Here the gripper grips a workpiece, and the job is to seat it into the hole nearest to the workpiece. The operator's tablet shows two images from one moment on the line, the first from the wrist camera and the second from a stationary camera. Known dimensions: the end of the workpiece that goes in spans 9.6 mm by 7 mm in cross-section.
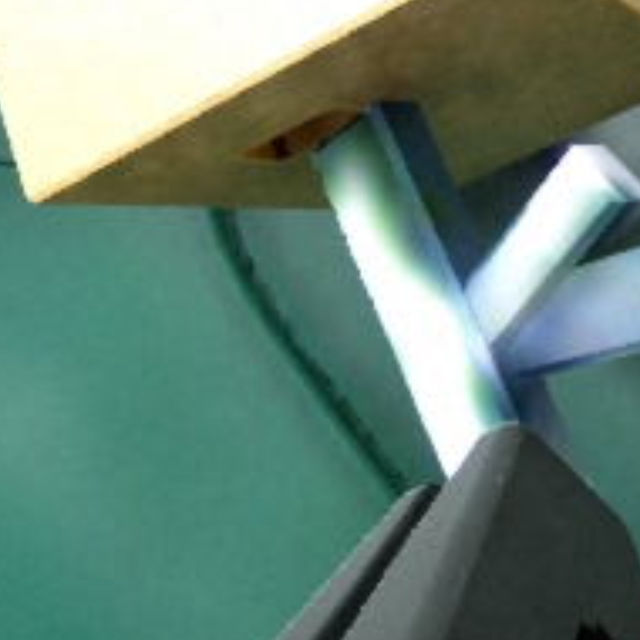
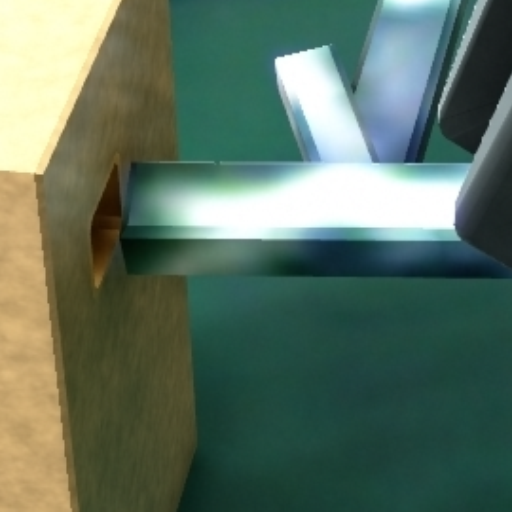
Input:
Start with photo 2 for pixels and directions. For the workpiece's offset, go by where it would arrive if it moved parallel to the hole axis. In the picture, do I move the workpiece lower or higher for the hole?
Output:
Move it lower in the picture.
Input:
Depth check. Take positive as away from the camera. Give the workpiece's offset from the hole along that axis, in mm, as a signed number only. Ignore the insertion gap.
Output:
+5
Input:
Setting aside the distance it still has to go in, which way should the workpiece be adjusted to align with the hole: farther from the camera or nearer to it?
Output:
Nearer
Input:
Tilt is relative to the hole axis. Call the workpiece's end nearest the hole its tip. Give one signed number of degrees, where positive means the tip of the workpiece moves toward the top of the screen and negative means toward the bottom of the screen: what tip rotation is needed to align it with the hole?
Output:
2.2
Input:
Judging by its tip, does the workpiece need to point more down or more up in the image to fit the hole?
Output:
up
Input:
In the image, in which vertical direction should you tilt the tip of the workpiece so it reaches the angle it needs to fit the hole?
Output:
Up
